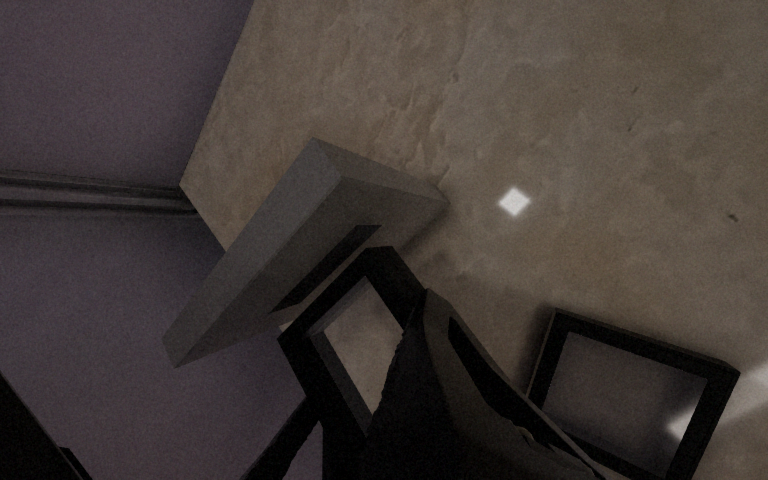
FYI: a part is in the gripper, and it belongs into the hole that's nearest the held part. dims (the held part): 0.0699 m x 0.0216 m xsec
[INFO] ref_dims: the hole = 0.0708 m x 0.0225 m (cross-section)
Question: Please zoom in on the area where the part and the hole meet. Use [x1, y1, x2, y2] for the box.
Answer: [180, 190, 430, 440]
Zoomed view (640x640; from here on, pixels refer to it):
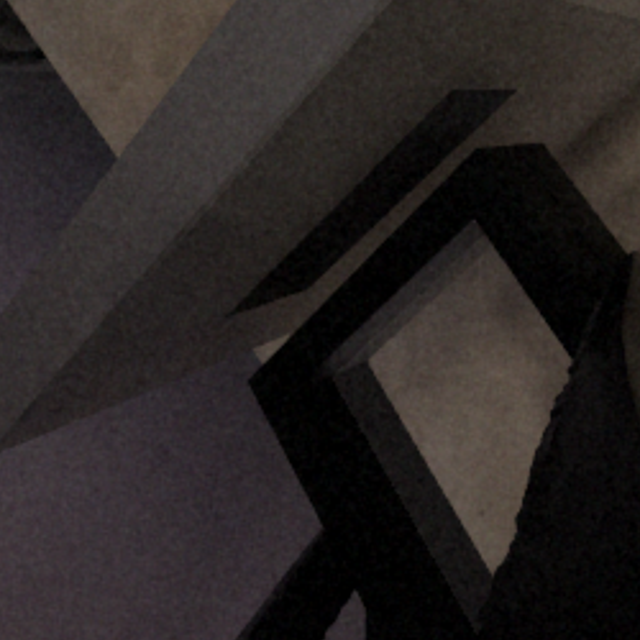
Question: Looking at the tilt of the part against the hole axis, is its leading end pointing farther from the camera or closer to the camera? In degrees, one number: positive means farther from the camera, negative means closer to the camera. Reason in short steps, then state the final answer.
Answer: If it were straight, the part would be seen about 78° from end-on
It's seen about 75° from end-on
Its rear end leans 78 - 75 = 3° closer to the camera, so its leading end points farther from the camera
Answer: 3
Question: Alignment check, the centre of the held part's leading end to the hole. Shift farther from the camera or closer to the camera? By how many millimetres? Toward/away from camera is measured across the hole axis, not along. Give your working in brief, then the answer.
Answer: Leading end at (389, 264), hole at (367, 207)
Gap along the axis ≈ 12.3 mm
Pushed straight in, it lands at (355, 209)
Its miss has a component of 4.0 px closer to the camera
Scale that way ≈ 1.49 px/mm
Offset = 4.0 / 1.49 = 2.7 mm
Answer: 2.7 mm farther
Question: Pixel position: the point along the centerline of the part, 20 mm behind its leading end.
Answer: (447, 357)
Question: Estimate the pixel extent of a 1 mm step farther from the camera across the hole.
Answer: 1.5
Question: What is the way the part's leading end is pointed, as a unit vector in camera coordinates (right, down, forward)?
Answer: [-0.57, -0.76, 0.31]
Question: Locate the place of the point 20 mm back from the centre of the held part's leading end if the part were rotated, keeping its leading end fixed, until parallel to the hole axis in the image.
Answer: (448, 358)
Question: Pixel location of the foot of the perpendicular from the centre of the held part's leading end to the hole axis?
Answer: (400, 260)
